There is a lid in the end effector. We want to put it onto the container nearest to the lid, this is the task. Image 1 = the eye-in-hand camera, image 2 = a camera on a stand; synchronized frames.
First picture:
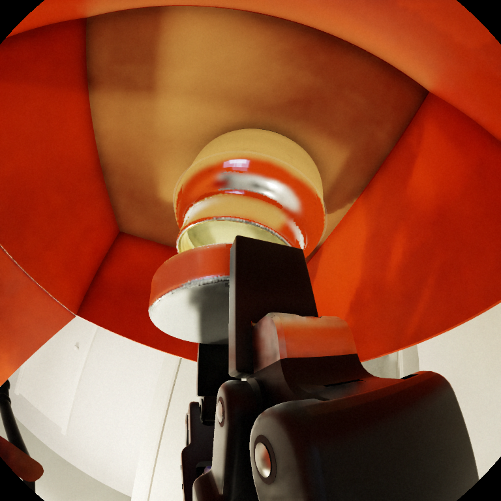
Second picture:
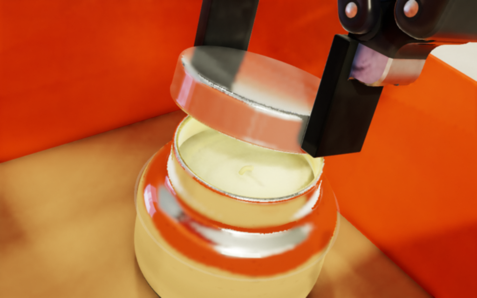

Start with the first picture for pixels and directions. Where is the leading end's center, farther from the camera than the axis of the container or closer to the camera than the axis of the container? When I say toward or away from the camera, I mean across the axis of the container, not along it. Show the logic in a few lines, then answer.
The first picture: leading end at (228, 292), container at (236, 264)
The second picture: leading end at (255, 112), container at (250, 145)
Let g be the gap along the axis, d the offset away from the first picture's camera, and s the offset to the right in the first picture
s ≈ -0.3 mm
In the first picture it looks 12.5 mm out along the axis: 0.85 g + 0.53 d = 12.5
In the second picture it looks 12.2 mm out along the axis: 0.79 g - 0.4 d + 0.47 s = 12.2
Solving: g = 15.2 mm, d = -0.8 mm
So: closer

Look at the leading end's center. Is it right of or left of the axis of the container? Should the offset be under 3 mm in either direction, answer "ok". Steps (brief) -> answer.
Leading end at (228, 292), container at (236, 264)
Gap along the axis ≈ 15.2 mm
Pushed straight on, it lands at (235, 263)
Its miss has a component of 0.6 px left
Scale that way ≈ 2.19 px/mm
Offset = 0.6 / 2.19 = 0.3 mm
So: ok

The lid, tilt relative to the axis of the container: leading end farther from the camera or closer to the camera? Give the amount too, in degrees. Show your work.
Leading end at (228, 292)
10 mm back along its center line: (229, 314)
If it were straight, that would be at (222, 314)
The difference has a component of 0.8 px closer to the camera
At about 0.81 px/mm, that's 0.8 / 0.81 = 1.0 mm
Its back end leans asin(1.0 / 10) = 6° that way, so its leading end points farther from the camera
So: 6° farther
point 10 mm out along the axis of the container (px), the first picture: (231, 283)
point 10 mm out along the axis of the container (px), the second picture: (255, 124)
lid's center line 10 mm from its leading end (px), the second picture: (264, 86)
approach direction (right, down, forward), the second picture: [-0.16, 0.77, 0.62]
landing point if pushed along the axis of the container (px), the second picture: (248, 144)
